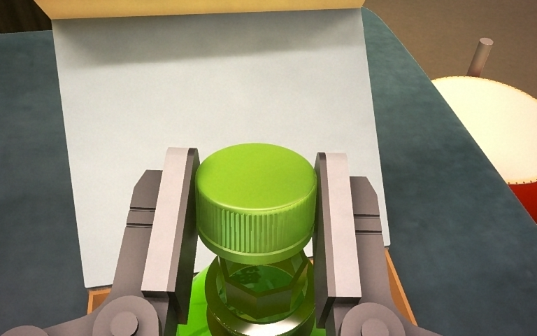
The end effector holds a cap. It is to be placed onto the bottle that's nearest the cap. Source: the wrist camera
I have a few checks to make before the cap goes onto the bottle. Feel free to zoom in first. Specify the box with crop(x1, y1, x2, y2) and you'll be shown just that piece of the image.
crop(170, 140, 360, 330)
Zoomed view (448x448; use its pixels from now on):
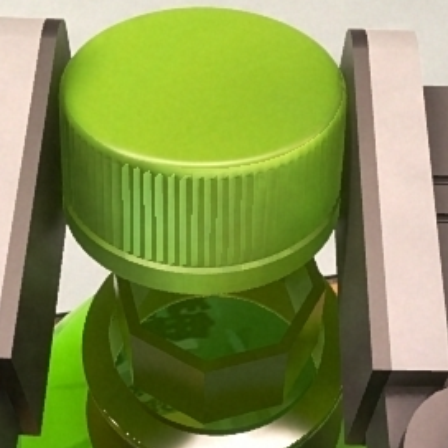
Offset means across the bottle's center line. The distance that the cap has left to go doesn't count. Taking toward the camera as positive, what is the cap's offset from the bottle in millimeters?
-2 mm
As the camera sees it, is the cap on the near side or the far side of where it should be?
the far side
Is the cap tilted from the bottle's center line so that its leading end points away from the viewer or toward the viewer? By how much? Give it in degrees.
toward, 12°
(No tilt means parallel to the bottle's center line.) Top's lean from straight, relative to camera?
12° away from the camera.
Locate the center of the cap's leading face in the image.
(202, 195)
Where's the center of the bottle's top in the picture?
(218, 275)
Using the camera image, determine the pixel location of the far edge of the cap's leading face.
(204, 113)
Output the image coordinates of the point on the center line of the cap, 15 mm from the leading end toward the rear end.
(203, 83)
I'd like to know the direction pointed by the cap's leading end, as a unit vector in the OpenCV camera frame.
[-0.02, 0.83, 0.56]
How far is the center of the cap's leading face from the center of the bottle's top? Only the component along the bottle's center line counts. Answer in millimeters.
12 mm
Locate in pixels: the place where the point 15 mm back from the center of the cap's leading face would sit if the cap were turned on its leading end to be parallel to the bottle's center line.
(203, 104)
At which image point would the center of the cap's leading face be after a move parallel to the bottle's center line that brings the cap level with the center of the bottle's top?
(201, 258)
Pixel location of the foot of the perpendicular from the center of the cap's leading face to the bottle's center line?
(220, 213)
